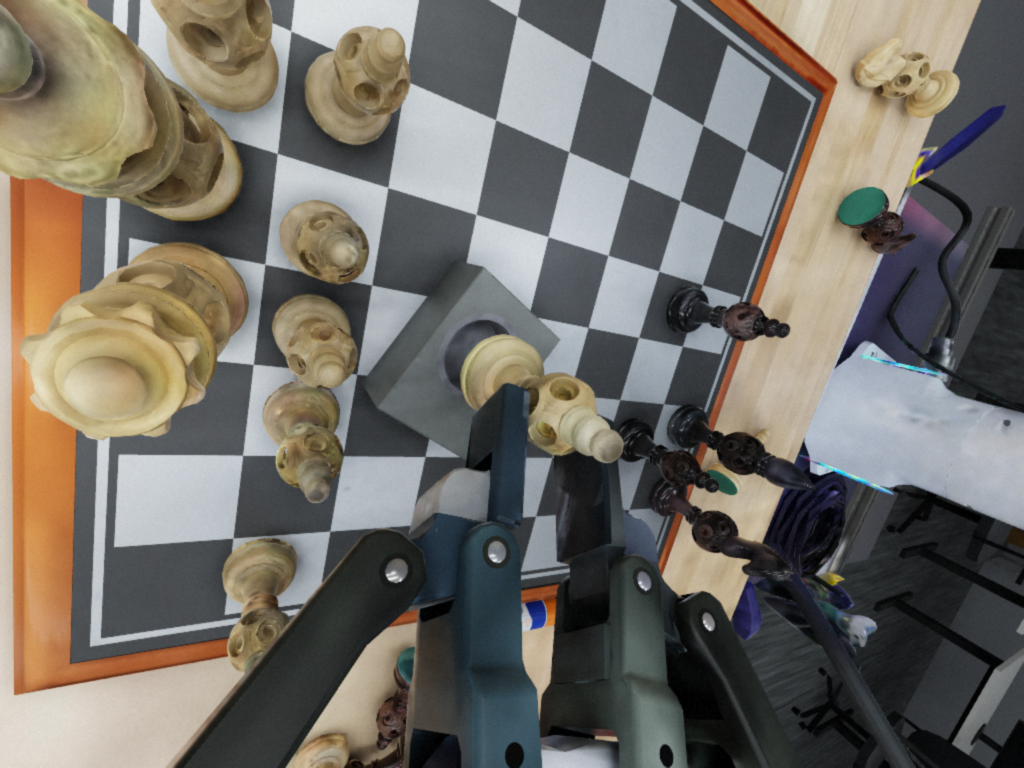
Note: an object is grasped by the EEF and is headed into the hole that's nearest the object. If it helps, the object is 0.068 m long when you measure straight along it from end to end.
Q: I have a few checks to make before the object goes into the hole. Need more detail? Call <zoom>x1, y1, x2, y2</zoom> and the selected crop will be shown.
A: <zoom>330, 200, 670, 540</zoom>
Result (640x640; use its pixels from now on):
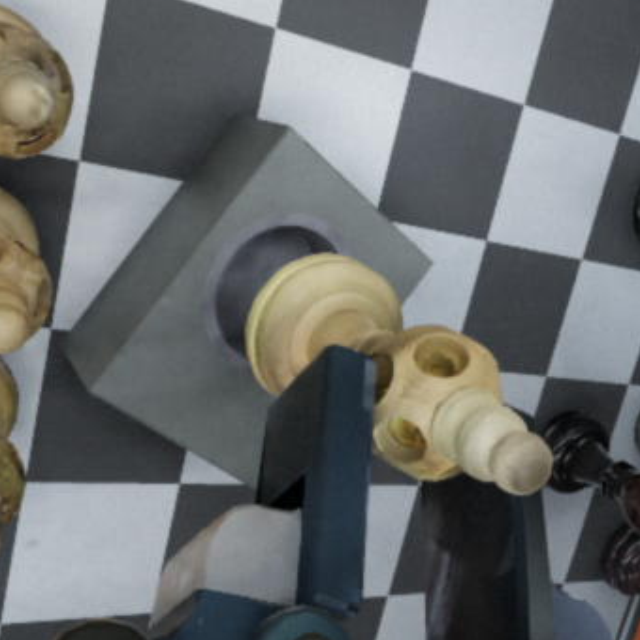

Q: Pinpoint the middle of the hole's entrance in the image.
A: (283, 297)

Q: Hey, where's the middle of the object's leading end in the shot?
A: (315, 328)

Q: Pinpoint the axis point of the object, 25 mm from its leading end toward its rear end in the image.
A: (376, 367)

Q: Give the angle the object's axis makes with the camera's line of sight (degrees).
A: 28

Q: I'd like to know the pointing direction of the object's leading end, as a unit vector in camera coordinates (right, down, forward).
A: [-0.42, -0.27, 0.87]

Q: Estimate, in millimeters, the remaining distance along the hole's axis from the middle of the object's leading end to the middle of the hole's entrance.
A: 31.5 mm

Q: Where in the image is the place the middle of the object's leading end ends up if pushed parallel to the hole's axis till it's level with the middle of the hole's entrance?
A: (252, 286)

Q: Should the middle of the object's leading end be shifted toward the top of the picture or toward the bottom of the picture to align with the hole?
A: Down

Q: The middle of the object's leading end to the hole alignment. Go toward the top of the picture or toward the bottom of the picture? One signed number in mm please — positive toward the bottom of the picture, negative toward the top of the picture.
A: 3.5

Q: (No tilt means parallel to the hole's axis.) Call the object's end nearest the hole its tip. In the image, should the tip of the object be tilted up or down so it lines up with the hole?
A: up

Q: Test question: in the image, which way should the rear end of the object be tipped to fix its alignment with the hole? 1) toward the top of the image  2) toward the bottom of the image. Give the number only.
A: 2

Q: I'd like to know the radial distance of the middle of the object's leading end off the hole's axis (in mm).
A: 8.1
